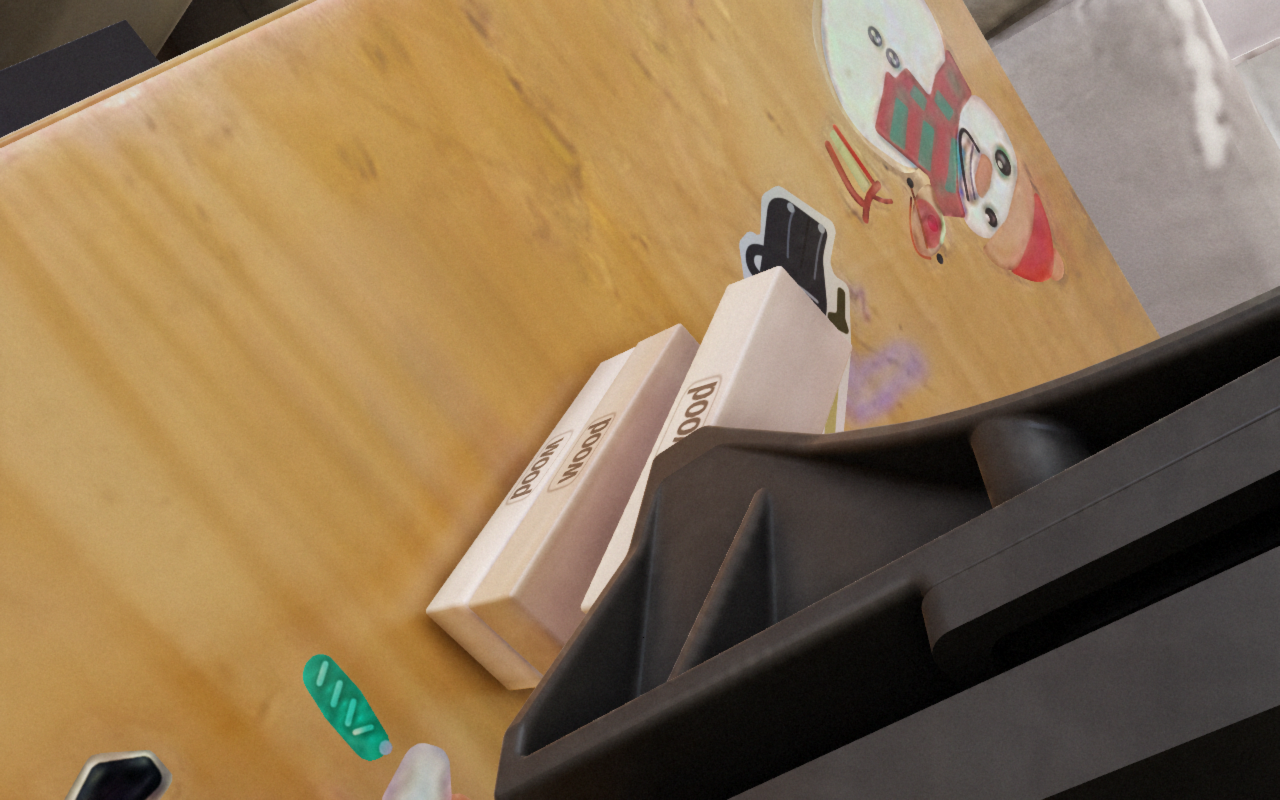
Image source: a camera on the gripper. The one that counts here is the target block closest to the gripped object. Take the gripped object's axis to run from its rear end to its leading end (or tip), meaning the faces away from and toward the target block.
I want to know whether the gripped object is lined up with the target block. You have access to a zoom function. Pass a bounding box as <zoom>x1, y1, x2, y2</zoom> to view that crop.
<zoom>260, 70, 990, 800</zoom>
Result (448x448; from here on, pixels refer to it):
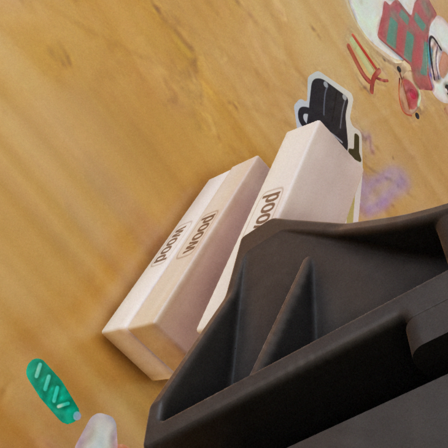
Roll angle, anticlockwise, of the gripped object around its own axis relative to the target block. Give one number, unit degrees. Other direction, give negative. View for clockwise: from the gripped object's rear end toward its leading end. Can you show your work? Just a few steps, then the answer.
Across its leading end, its midline runs from (245, 220) to (296, 269)
Matched to the target block, that would run from (247, 217) to (294, 272)
So it's rolled about 7° anticlockwise
Answer: 7
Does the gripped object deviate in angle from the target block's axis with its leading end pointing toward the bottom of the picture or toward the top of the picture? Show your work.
Leading end at (271, 245)
10 mm back along its center line: (295, 240)
If it were straight, that would be at (295, 238)
The difference has a component of 2.2 px toward the bottom of the picture
At about 3.44 px/mm, that's 2.2 / 3.44 = 0.6 mm
Its rear end leans asin(0.6 / 10) = 3° that way, so its leading end points toward the top of the picture
Answer: up
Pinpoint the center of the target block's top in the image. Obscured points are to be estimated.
(236, 255)
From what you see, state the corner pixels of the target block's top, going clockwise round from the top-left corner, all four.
(258, 152), (302, 202), (210, 378), (151, 322)
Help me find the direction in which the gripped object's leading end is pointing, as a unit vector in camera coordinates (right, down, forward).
[-0.66, 0.20, 0.72]
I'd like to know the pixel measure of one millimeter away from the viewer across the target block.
2.3
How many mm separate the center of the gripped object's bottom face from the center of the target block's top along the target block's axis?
16.2 mm
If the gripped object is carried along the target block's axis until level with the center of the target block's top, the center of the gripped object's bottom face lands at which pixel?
(236, 256)
